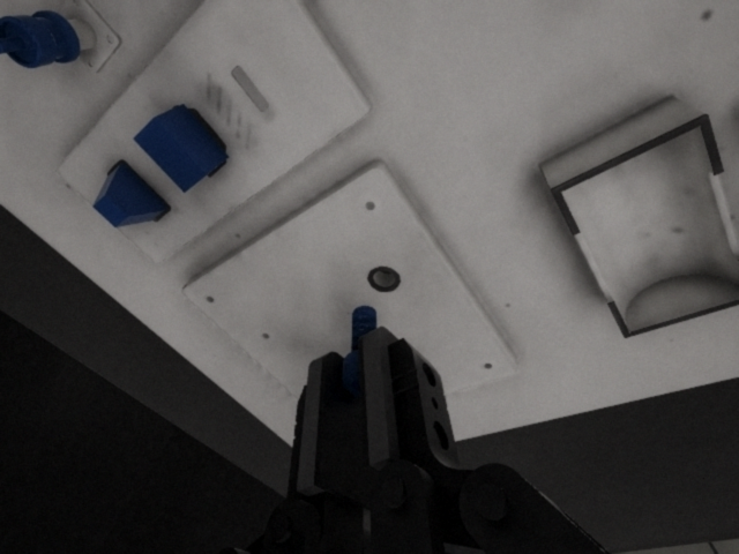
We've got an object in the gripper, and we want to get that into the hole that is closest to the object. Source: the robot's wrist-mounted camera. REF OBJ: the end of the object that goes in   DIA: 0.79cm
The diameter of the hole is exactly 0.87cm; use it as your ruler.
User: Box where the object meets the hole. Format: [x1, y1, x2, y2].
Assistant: [310, 200, 460, 350]
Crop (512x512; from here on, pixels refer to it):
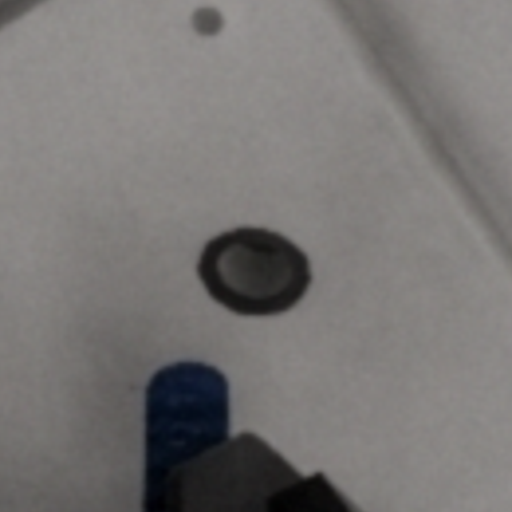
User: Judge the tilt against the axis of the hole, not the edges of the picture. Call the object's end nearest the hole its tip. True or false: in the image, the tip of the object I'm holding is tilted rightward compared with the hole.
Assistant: False
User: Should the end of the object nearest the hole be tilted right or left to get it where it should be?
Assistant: right
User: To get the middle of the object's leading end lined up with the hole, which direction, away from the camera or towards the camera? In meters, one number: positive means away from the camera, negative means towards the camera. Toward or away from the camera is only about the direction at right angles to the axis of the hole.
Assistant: +0.007
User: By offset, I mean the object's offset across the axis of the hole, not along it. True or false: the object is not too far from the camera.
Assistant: True
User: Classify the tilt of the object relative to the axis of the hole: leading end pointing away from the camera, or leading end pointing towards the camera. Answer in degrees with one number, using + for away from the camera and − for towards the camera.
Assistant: -1.4
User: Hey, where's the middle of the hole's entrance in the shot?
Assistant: x=254, y=272
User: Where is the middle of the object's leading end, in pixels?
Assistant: x=187, y=388
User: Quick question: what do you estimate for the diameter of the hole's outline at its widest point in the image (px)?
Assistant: 76 px
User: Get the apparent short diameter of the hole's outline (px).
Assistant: 60 px
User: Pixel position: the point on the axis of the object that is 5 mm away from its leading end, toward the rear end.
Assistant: x=187, y=426
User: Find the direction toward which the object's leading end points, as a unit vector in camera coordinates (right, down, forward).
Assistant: [-0.01, -0.64, 0.77]
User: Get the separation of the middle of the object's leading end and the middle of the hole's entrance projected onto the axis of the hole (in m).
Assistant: 0.029 m
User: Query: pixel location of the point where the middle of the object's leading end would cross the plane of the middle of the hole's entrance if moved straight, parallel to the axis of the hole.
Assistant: x=234, y=217
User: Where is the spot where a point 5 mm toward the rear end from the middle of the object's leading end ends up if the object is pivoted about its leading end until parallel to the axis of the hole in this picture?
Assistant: x=177, y=423
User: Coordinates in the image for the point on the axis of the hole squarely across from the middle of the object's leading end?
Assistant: x=211, y=447
